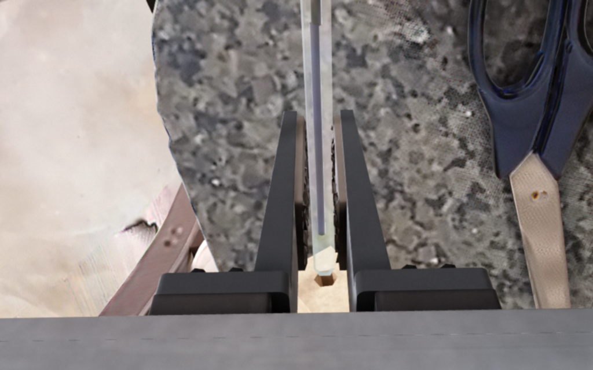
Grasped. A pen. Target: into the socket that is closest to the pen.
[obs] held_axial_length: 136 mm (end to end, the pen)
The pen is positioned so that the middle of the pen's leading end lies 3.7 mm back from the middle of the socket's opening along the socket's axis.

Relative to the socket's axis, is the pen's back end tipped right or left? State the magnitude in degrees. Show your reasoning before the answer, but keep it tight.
Leading end at (324, 268)
50 mm back along its center line: (321, 170)
If it were straight, that would be at (302, 166)
The difference has a component of 17.4 px right
At about 3.03 px/mm, that's 17.4 / 3.03 = 5.7 mm
Its back end leans asin(5.7 / 50) = 7° that way, so its leading end points left
Final answer: 7 deg right
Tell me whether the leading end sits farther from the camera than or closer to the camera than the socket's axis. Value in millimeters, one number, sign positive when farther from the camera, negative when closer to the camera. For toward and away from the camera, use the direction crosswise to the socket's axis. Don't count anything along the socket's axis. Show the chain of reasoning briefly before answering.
Leading end at (324, 268), socket at (325, 278)
Gap along the axis ≈ 3.7 mm
Pushed straight in, it lands at (325, 275)
Its miss has a component of 2.9 px farther from the camera
Scale that way ≈ 1.91 px/mm
Offset = 2.9 / 1.91 = 1.5 mm
Final answer: 1.5
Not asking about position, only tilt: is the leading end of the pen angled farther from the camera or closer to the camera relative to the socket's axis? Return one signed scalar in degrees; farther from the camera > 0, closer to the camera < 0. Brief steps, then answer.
Leading end at (324, 268)
50 mm back along its center line: (321, 170)
If it were straight, that would be at (302, 166)
The difference has a component of 7.2 px closer to the camera
At about 1.81 px/mm, that's 7.2 / 1.81 = 4.0 mm
Its back end leans asin(4.0 / 50) = 5° that way, so its leading end points farther from the camera
Final answer: 5
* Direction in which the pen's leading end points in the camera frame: [0.05, 0.74, 0.67]
